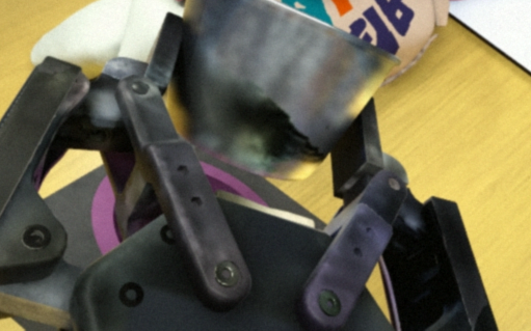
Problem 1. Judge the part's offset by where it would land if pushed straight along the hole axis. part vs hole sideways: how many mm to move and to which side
4 mm, right
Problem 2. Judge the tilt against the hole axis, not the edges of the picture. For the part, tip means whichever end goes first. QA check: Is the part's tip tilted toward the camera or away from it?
The tip is tilted 17° toward the camera.
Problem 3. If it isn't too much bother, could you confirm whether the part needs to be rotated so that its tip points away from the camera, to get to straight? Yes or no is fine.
Yes
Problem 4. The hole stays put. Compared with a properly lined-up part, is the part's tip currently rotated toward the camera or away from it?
The tip is rotated 17° toward the camera.
